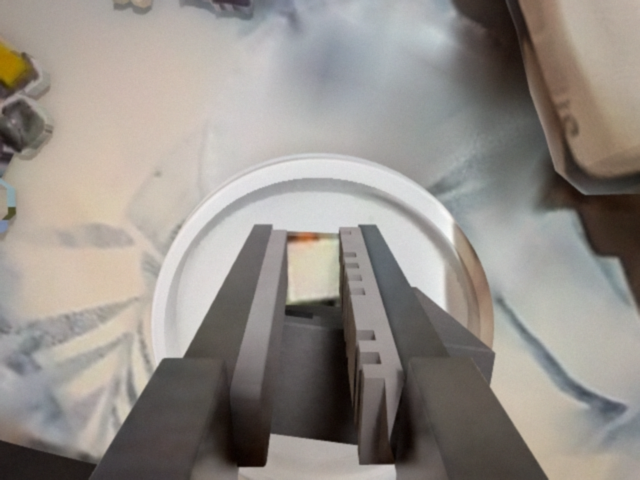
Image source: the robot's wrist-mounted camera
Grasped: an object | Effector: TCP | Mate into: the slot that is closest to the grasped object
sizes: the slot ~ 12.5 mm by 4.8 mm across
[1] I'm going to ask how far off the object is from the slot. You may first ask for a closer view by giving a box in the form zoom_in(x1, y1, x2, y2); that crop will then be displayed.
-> zoom_in(220, 190, 410, 380)
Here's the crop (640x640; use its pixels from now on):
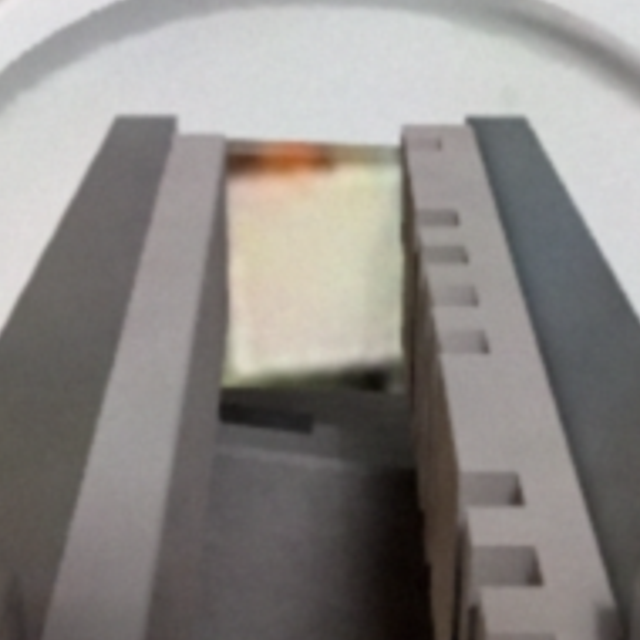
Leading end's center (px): [315, 376]
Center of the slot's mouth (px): [214, 411]
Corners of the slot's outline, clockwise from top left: [122, 389], [313, 415], [311, 434], [109, 407]
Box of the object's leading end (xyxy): [216, 361, 413, 393]
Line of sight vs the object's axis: 68°
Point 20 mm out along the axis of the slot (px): [254, 96]
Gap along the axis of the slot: 4 mm
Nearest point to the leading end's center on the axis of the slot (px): [221, 355]
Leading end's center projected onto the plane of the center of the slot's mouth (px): [307, 434]
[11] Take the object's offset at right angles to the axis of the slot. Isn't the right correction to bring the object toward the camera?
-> No
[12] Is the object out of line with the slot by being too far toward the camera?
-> Yes
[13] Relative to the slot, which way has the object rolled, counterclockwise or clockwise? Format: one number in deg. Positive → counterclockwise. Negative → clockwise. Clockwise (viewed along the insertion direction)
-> 3
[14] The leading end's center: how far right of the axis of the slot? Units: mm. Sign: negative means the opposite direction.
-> 6
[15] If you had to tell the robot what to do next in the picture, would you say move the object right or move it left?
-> I'd say move it left.
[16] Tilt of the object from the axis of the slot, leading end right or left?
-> Right
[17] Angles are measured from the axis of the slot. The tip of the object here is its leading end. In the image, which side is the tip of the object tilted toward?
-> Right
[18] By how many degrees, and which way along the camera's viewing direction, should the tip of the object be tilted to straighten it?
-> 9° toward the camera
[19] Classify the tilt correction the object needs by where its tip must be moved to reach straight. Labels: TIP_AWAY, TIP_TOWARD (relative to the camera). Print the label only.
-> TIP_TOWARD
